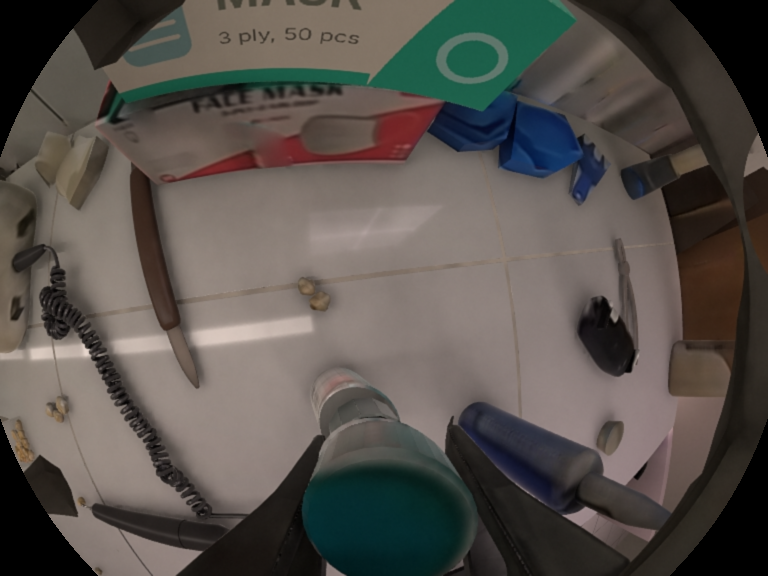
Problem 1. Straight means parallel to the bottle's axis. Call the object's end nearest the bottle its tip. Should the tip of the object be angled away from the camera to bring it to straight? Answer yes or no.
no
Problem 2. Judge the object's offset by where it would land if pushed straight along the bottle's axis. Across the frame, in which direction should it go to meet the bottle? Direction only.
right
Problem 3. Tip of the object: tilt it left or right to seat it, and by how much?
Left by 12°
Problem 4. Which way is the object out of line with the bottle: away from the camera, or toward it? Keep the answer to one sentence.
It is out of line toward the camera.
